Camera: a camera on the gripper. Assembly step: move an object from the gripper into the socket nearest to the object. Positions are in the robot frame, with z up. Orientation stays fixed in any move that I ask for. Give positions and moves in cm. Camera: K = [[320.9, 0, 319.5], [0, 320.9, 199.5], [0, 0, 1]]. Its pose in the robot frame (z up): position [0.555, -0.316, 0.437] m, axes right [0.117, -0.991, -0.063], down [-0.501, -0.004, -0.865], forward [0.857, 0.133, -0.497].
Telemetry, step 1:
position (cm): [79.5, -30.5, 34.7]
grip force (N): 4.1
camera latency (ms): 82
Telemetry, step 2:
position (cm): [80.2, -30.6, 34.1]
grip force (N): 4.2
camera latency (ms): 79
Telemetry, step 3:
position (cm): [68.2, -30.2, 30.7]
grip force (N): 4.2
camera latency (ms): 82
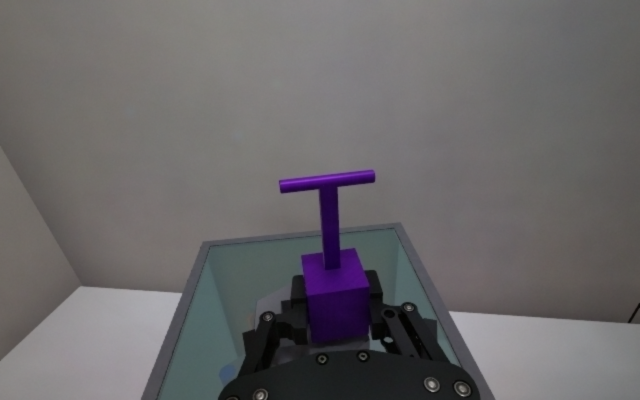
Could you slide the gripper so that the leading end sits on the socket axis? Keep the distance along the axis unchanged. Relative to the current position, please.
[0.1, 1.6, 0.0]
